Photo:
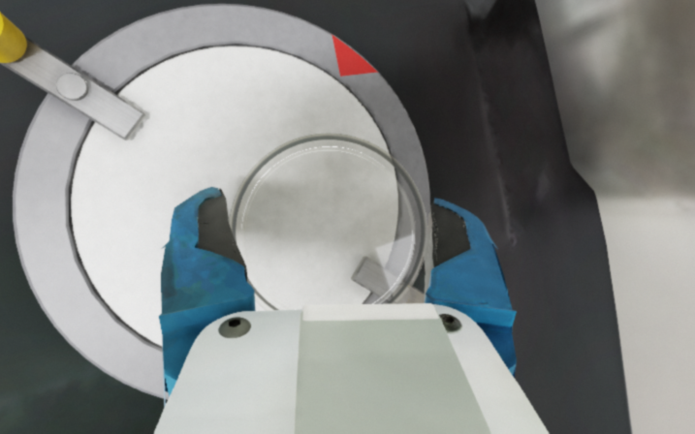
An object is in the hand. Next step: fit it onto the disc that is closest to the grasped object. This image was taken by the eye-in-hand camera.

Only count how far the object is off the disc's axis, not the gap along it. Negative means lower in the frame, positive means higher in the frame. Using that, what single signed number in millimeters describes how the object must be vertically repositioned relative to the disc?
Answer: +13.5 mm
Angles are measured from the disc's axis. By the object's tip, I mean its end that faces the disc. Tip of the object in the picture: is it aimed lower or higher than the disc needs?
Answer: lower
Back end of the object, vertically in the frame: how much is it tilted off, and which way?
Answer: 10°, up
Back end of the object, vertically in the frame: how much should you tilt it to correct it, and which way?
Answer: 10°, down
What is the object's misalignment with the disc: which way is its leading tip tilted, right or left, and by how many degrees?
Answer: Right, 15 degrees
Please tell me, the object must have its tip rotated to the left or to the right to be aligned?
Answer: To the left.
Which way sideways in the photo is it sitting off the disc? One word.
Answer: right
